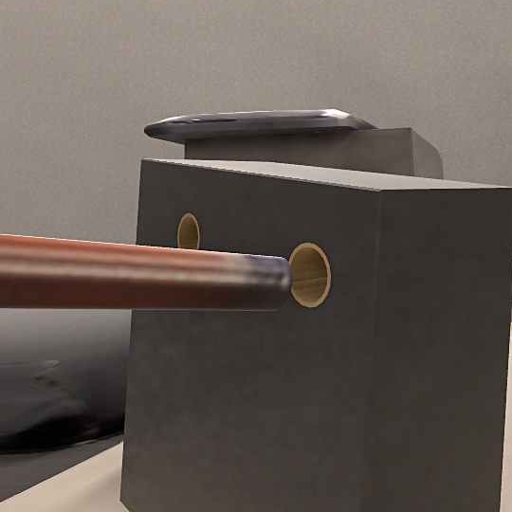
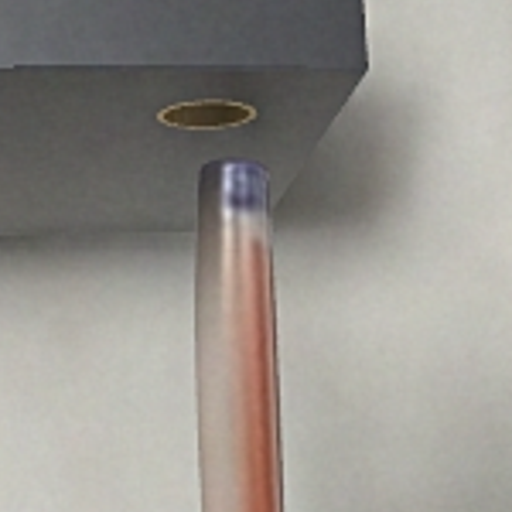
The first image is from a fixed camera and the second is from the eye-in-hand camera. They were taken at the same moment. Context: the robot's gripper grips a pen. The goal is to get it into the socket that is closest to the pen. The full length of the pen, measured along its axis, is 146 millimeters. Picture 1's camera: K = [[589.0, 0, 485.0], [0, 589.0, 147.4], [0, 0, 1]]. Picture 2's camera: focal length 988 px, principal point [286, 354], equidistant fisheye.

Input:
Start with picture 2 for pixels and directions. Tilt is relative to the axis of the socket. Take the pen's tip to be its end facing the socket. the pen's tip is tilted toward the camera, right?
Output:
no
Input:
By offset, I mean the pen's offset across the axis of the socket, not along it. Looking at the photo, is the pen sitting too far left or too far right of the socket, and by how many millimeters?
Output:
Too far right, 3.3 mm
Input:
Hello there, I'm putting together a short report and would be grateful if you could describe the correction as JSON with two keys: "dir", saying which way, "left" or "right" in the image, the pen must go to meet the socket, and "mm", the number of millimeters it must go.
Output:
{"dir": "left", "mm": 3.3}
